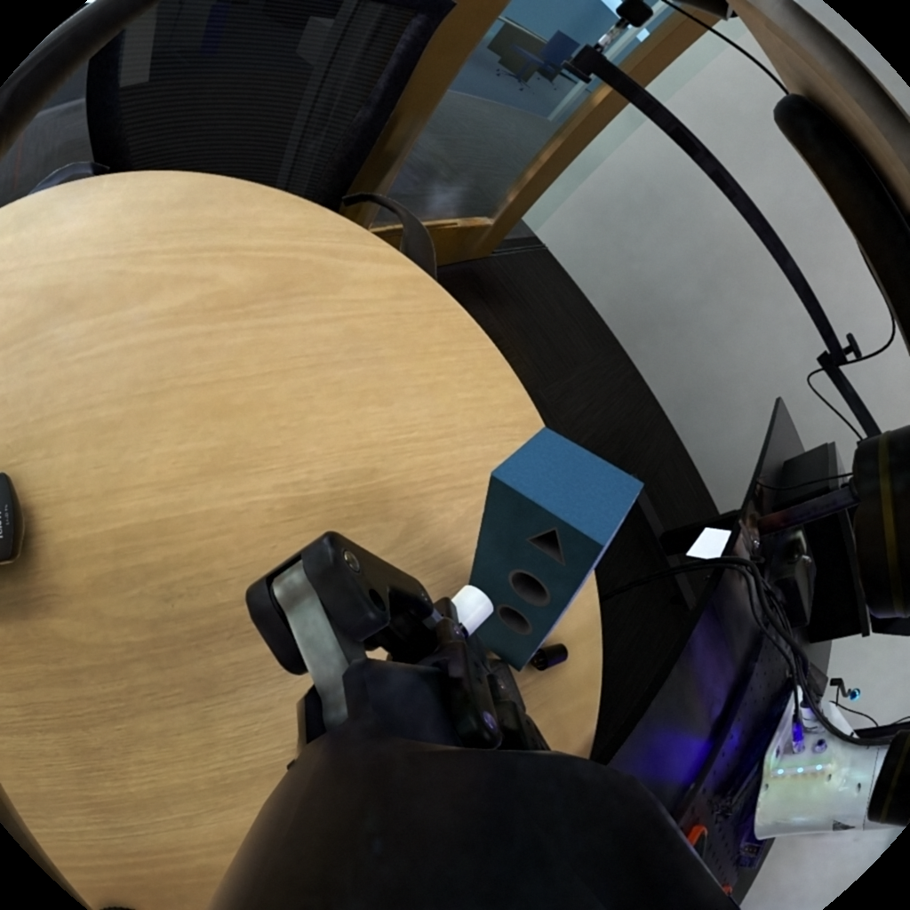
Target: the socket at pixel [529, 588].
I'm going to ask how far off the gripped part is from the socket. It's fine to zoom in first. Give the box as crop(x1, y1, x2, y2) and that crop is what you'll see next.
crop(390, 510, 550, 670)
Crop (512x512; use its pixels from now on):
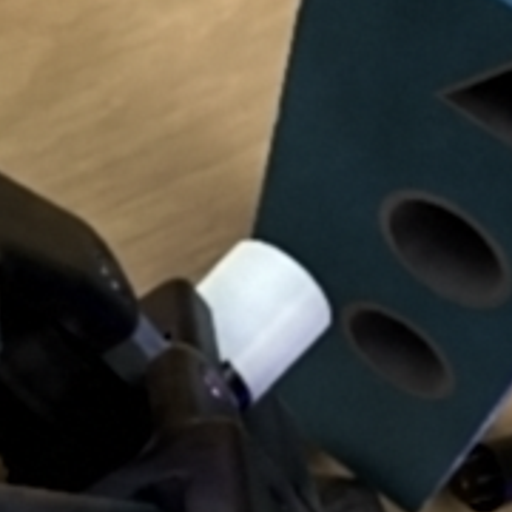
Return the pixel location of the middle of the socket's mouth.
x=444, y=250
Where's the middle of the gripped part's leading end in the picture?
x=283, y=284
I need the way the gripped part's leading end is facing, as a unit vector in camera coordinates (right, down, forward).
[0.66, -0.49, 0.58]
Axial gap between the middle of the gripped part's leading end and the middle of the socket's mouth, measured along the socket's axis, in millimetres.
12.6 mm
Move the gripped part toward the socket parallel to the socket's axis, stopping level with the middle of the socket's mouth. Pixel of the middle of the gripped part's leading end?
x=335, y=230
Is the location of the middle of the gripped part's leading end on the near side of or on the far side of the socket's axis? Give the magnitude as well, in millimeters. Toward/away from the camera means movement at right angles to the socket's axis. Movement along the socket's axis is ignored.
Far side, 17.1 mm
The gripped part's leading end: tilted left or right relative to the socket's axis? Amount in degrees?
0.0 deg
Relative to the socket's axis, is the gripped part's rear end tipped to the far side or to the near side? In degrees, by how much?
Far side, 1.0 deg
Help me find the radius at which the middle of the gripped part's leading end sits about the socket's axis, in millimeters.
22.3 mm
